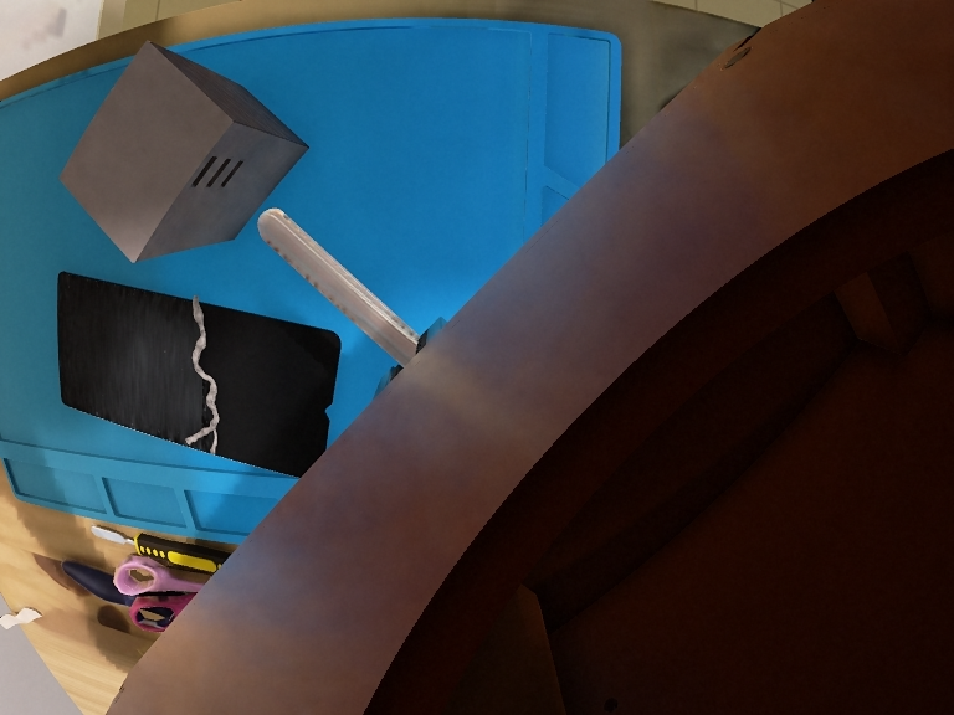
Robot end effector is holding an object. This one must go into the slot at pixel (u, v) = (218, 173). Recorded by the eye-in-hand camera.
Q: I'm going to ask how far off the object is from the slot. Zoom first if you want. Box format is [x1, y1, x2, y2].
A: [150, 80, 350, 280]
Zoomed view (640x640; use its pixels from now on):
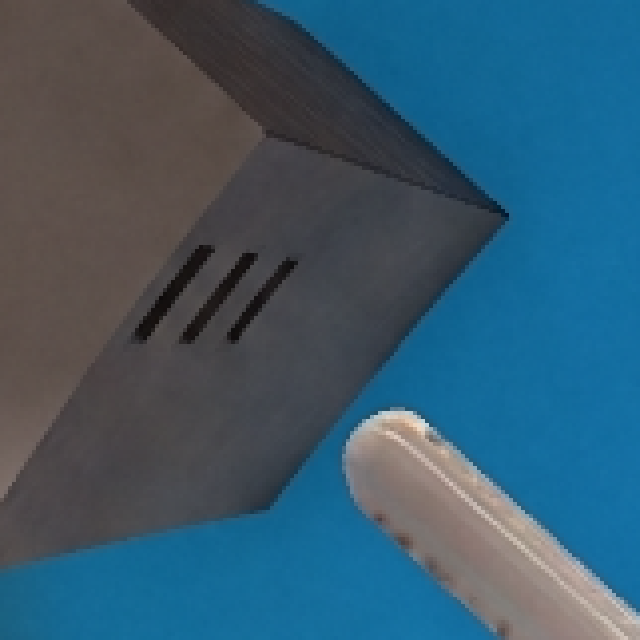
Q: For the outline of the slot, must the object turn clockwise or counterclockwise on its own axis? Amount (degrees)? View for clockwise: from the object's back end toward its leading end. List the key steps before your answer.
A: Across its leading end, its midline runs from (336, 456) to (380, 399)
Matched to the slot, that would run from (335, 456) to (380, 399)
So it's rolled about 1° counterclockwise
So: Clockwise, 1°
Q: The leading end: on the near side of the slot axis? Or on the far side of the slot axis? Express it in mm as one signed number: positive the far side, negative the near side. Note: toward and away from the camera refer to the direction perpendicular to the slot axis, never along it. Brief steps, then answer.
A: Leading end at (357, 428), slot at (217, 298)
Gap along the axis ≈ 22.6 mm
Pushed straight in, it lands at (198, 275)
Its miss has a component of 29.4 px to the near side
Scale that way ≈ 3.88 px/mm
Offset = 29.4 / 3.88 = 7.6 mm
So: -7.6
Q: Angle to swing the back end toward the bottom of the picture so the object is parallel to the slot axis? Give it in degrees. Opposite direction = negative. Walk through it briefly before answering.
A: Leading end at (357, 428)
20 mm back along its center line: (512, 571)
If it were straight, that would be at (511, 573)
The difference has a component of 2.5 px toward the top of the picture
At about 11.19 px/mm, that's 2.5 / 11.19 = 0.2 mm
Its back end leans asin(0.2 / 20) = 1° that way, so its leading end points toward the bottom of the picture
So: 1
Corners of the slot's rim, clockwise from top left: (245, 251), (260, 253), (191, 343), (175, 343)
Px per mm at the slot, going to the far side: 3.7
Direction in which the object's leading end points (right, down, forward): [-0.71, -0.66, -0.24]
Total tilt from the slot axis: 1°
